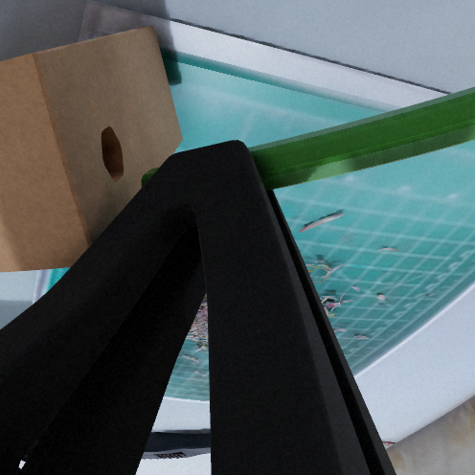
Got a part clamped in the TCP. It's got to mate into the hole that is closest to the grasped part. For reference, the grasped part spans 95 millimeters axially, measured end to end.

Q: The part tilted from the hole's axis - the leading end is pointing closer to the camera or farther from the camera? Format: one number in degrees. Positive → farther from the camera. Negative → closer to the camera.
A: 14
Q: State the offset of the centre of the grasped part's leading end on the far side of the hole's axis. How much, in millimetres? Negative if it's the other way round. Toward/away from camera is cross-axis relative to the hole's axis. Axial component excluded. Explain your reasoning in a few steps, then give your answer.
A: Leading end at (150, 190), hole at (112, 153)
Gap along the axis ≈ 5.5 mm
Pushed straight in, it lands at (123, 194)
Its miss has a component of 3.2 px farther from the camera
Scale that way ≈ 1.88 px/mm
Offset = 3.2 / 1.88 = 1.7 mm
=> 1.7
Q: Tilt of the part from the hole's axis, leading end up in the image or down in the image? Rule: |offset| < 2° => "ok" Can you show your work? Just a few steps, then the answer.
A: Leading end at (150, 190)
50 mm back along its center line: (425, 127)
If it were straight, that would be at (419, 131)
The difference has a component of 5.5 px up in the image
At about 6.01 px/mm, that's 5.5 / 6.01 = 0.9 mm
Its rear end leans asin(0.9 / 50) = 1° that way, so its leading end points down in the image
=> ok
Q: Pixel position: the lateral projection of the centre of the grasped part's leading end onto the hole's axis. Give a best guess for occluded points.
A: (140, 148)
